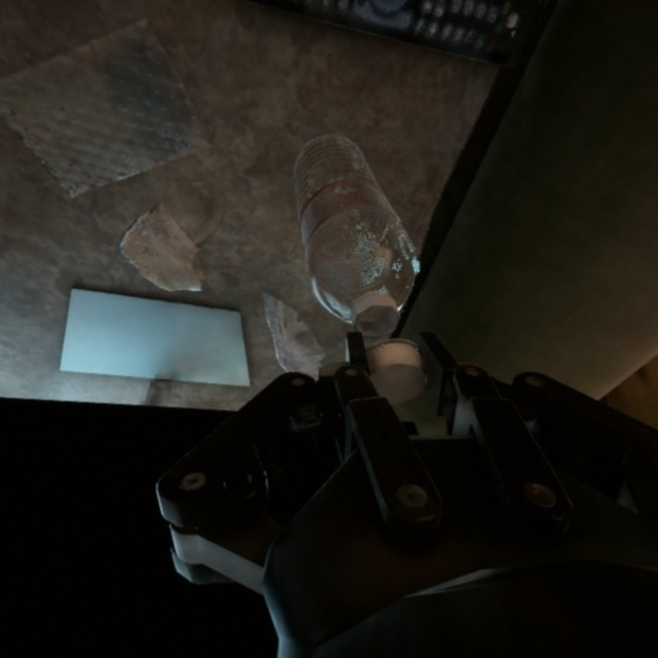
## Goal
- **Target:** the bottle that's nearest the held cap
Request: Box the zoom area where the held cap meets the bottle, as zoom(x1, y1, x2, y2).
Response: zoom(330, 270, 450, 390)
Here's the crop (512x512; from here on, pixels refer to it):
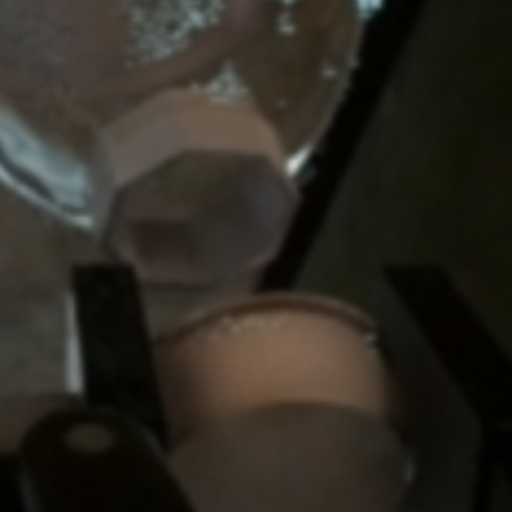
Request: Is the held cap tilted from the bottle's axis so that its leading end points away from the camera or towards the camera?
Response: away
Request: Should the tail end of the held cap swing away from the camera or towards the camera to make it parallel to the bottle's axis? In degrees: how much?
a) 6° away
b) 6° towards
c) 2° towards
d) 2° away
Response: a
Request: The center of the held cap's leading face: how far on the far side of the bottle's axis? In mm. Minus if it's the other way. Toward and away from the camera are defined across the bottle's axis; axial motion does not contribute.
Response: 0
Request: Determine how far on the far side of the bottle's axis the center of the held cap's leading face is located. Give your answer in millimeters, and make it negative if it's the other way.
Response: 0
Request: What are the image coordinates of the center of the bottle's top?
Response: (198,224)
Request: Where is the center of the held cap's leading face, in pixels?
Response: (256,395)
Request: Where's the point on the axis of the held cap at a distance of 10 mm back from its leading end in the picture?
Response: (276,465)
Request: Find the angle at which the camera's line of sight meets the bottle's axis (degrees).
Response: 46
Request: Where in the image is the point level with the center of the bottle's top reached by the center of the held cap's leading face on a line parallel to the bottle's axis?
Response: (202,221)
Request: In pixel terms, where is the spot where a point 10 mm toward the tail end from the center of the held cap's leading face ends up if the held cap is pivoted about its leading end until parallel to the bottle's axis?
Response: (279,470)
